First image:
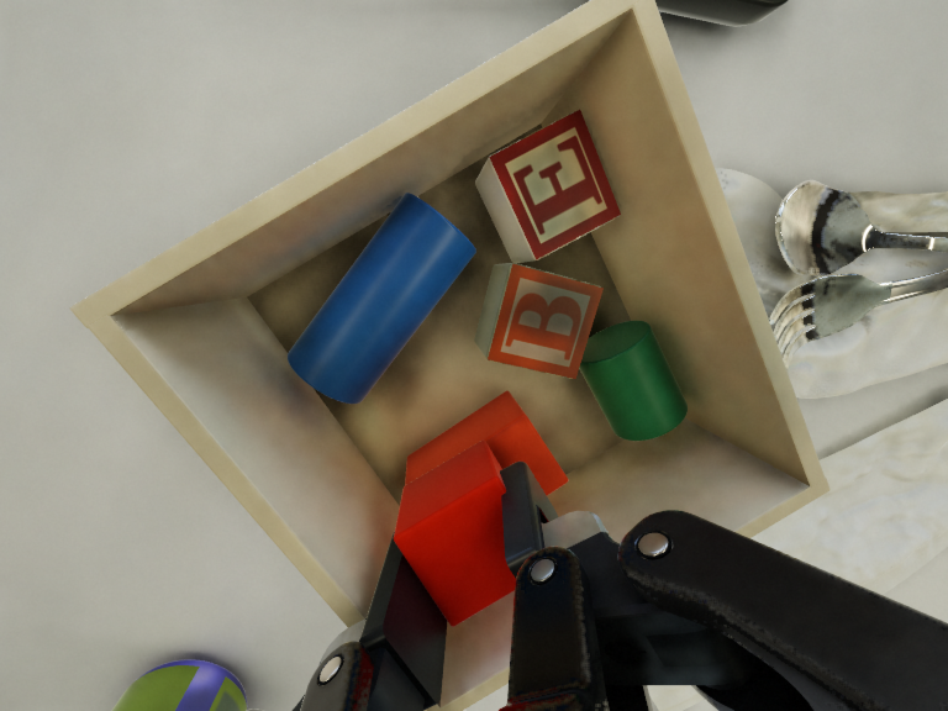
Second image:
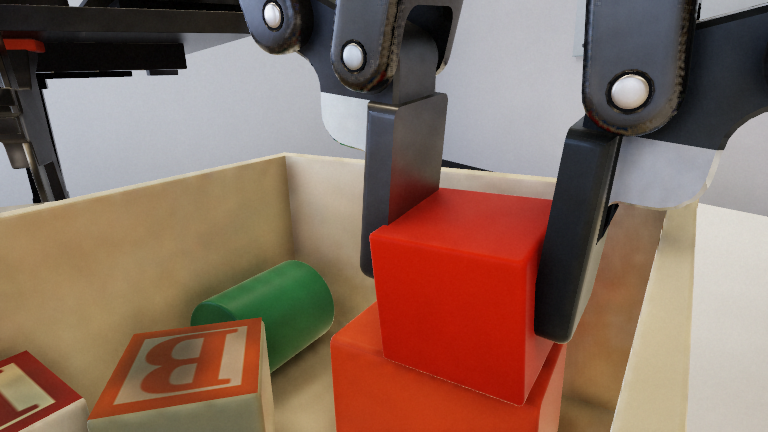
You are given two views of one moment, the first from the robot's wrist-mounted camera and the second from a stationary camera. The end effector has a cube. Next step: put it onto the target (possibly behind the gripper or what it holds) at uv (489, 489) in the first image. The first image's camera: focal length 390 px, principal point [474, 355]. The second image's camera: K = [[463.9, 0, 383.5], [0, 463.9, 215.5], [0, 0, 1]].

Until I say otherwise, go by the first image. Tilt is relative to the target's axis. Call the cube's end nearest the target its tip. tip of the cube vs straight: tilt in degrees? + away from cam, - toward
+5.9°
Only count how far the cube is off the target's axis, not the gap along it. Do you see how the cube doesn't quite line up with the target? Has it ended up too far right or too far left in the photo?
It's ended up too far left.
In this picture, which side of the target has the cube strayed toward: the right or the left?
It has strayed toward the left.
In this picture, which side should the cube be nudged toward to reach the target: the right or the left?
It should be nudged toward the right.
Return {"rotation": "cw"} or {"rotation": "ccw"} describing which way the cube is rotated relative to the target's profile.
{"rotation": "cw"}
